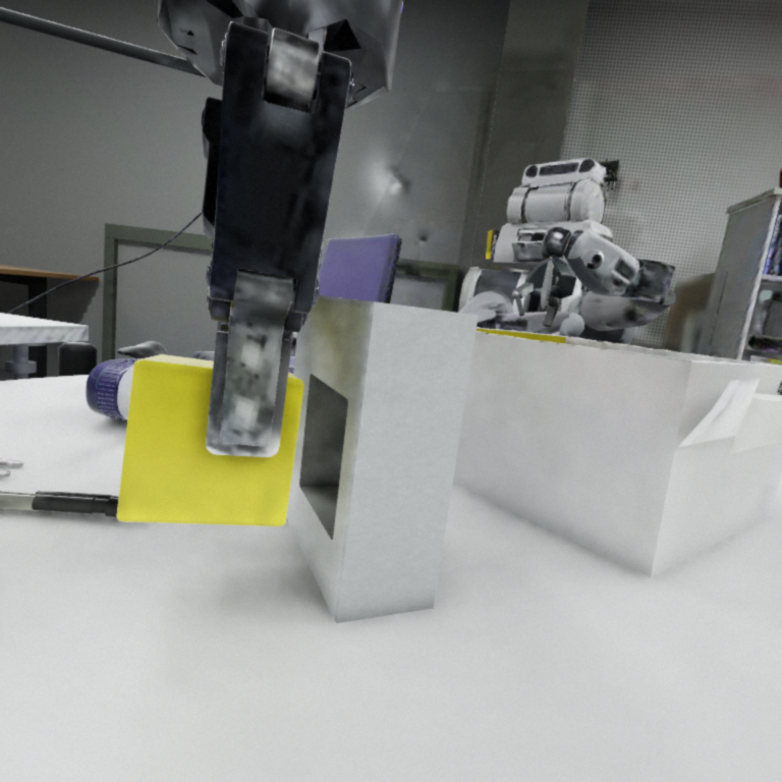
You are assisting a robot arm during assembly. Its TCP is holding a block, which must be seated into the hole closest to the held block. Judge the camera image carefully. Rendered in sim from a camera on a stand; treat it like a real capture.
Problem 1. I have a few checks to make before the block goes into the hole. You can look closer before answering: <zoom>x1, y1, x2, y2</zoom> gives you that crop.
<zoom>50, 280, 400, 630</zoom>
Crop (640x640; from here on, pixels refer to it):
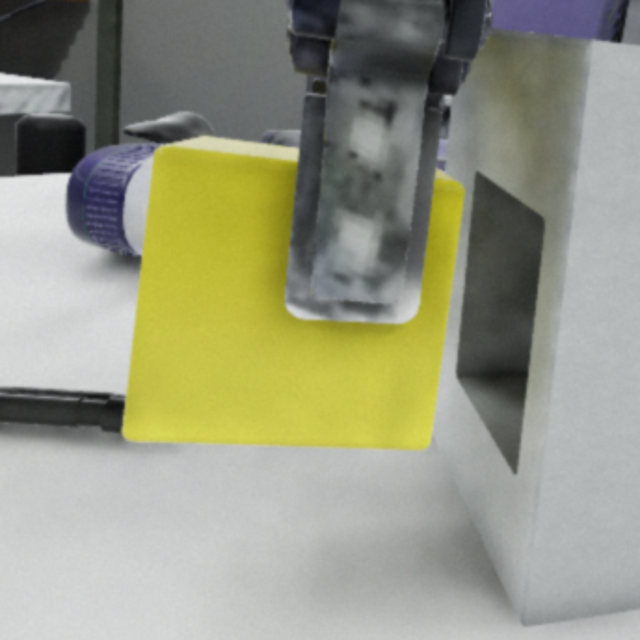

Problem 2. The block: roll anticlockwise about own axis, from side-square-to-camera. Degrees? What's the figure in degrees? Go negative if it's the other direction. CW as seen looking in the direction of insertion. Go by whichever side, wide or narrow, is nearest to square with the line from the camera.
-11

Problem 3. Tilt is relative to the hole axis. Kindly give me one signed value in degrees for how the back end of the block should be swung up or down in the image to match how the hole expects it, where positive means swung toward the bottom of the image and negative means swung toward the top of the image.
+5°

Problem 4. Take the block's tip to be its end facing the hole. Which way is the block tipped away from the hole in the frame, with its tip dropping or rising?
dropping

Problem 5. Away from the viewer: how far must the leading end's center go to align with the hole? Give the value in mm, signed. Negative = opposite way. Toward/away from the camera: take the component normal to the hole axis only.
+1

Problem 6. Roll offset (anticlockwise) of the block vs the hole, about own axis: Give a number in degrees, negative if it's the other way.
+6

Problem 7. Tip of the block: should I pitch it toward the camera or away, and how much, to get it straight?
Away, 5°

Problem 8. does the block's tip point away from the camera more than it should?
no
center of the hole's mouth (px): [494, 308]
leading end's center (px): [434, 292]
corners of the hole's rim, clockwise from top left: [475, 169], [545, 219], [516, 478], [455, 375]
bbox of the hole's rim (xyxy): [455, 169, 545, 478]
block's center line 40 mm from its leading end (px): [220, 274]
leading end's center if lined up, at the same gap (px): [432, 309]
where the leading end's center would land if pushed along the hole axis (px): [495, 292]
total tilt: 7°
